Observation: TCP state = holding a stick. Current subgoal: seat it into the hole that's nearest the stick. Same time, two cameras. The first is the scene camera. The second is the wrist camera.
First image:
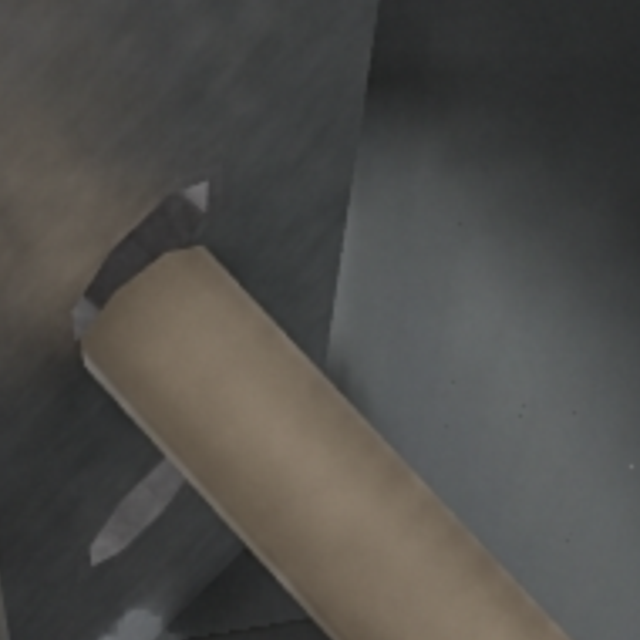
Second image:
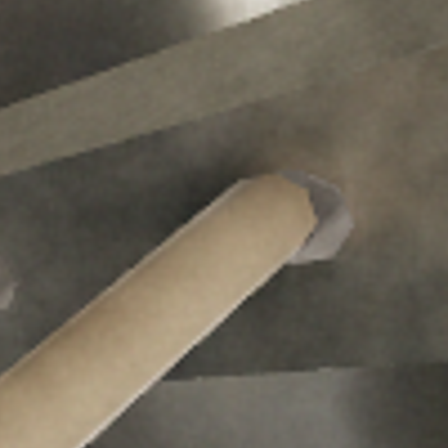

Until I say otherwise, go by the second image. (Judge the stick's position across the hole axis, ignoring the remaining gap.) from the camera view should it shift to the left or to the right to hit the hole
to the right

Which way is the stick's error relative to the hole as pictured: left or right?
Left

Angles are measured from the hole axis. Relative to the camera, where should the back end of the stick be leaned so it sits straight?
Away from the camera
